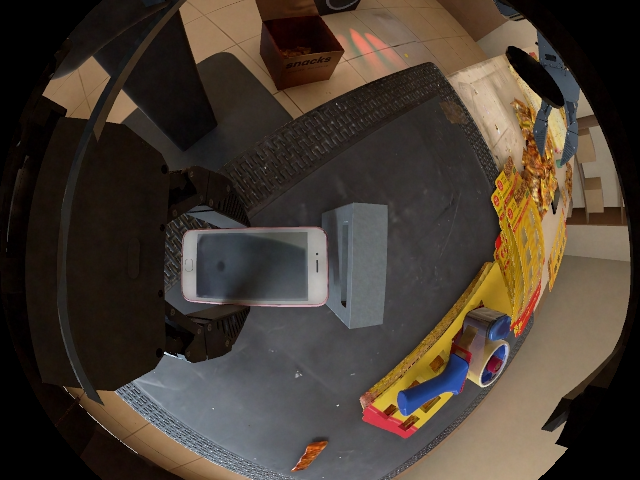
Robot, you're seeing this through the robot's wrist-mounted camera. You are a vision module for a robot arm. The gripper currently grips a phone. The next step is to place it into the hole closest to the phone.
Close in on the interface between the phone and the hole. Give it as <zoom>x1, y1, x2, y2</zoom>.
<zoom>100, 90, 430, 420</zoom>
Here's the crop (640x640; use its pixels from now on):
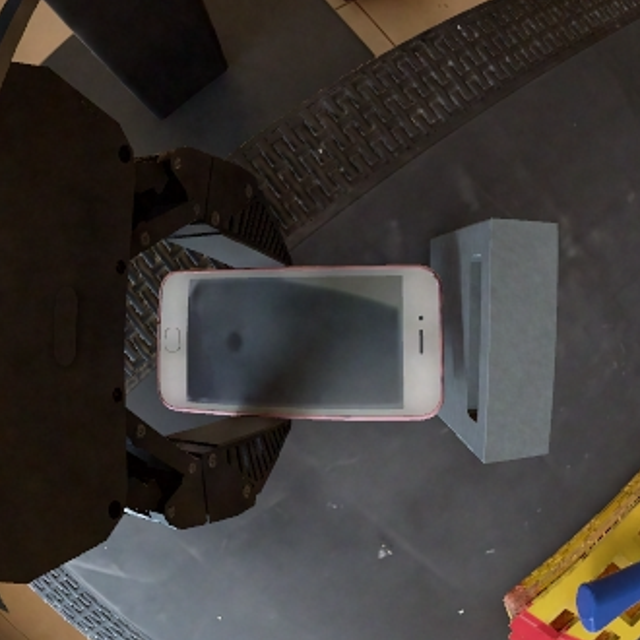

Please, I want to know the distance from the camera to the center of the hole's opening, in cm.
18.5 cm

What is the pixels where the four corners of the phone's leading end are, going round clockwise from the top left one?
(442, 276), (445, 407), (443, 404), (441, 280)

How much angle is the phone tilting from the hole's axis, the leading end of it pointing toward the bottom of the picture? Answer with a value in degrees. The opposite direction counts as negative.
0

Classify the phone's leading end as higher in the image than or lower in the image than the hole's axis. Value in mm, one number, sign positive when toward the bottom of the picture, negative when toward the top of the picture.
1

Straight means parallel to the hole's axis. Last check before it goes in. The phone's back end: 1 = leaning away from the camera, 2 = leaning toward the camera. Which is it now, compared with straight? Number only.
1

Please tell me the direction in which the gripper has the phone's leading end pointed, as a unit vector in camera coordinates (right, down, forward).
[1.00, -0.01, 0.05]

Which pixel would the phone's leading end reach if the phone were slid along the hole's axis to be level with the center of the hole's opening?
(463, 341)

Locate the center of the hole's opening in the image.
(474, 339)

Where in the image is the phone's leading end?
(443, 341)

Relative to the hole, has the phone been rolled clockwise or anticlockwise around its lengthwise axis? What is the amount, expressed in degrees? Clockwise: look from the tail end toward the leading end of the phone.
anticlockwise, 10°

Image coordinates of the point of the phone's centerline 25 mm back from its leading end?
(387, 342)

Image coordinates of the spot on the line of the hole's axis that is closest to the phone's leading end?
(453, 339)

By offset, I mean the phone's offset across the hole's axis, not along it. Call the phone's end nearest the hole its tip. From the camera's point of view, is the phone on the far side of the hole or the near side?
The far side
